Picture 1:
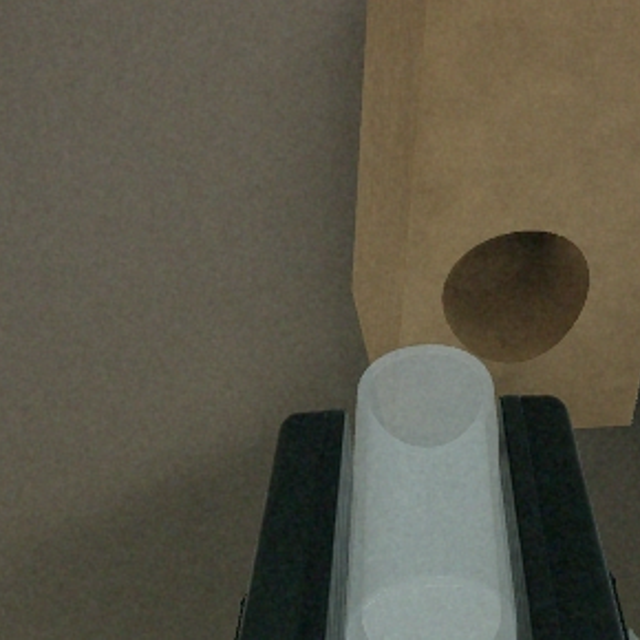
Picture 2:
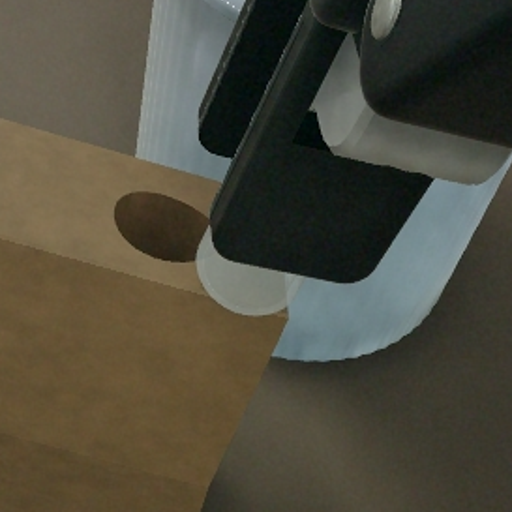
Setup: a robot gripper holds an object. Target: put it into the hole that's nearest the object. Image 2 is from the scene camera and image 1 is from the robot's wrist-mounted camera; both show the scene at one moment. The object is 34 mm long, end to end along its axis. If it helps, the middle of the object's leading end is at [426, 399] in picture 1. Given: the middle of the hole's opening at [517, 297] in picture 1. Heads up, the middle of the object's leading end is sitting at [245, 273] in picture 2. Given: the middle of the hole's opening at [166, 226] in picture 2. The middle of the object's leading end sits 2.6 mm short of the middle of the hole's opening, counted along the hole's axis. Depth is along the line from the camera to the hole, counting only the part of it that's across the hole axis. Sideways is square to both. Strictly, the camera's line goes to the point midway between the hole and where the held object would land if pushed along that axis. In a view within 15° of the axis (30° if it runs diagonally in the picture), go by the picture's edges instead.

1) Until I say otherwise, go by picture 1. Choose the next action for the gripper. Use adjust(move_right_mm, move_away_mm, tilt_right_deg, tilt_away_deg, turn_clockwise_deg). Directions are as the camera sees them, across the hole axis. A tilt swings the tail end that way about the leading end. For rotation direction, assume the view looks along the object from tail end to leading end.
adjust(14.4, -6.2, 9, 4, 0)
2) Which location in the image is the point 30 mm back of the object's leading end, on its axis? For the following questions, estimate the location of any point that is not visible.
[431, 604]
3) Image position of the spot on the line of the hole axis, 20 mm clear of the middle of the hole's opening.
[574, 398]
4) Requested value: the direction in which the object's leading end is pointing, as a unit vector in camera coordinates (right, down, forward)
[-0.03, -0.44, 0.90]
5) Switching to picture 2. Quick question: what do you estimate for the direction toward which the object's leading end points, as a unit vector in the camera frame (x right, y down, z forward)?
[-0.27, 0.72, 0.64]
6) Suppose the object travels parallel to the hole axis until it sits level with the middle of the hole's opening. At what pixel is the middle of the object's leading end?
[239, 287]
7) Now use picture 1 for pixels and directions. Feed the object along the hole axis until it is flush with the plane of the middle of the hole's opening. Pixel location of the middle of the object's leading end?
[422, 386]
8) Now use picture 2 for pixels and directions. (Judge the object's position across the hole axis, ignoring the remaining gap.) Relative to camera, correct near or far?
Far
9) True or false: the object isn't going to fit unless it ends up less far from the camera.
False
